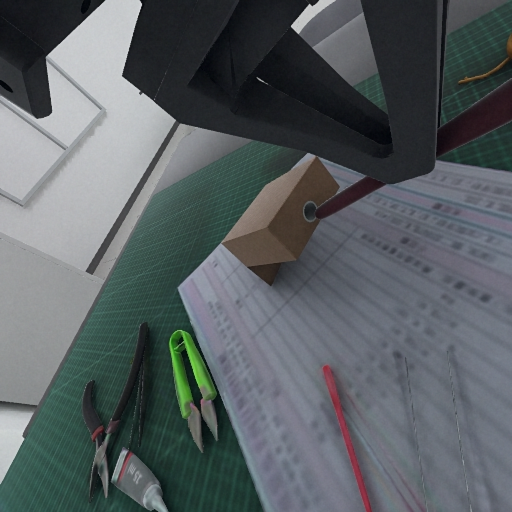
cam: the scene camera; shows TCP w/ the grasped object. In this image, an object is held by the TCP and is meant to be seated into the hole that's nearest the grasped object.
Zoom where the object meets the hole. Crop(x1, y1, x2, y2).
crop(280, 160, 380, 260)
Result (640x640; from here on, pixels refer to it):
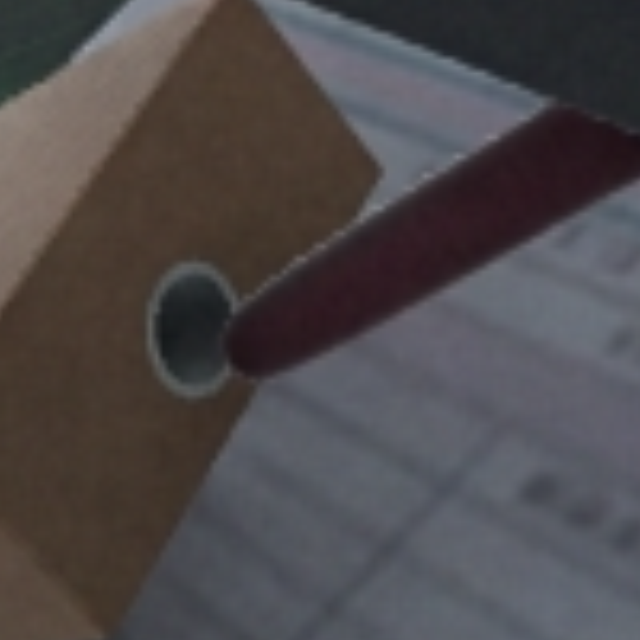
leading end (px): (242, 350)
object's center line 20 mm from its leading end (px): (403, 254)
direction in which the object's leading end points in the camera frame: [-0.36, 0.20, 0.91]
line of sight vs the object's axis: 40°
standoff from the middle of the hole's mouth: 4 mm
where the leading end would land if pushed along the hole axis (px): (205, 361)
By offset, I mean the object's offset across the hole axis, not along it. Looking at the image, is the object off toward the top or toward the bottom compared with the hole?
It's off toward the bottom of the image.
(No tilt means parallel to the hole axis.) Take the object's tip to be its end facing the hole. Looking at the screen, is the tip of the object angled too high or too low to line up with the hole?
Too low
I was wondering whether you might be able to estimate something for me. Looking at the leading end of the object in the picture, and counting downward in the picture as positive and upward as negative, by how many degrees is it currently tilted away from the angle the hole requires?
+9°
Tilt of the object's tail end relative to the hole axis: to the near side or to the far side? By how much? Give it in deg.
near side, 8°
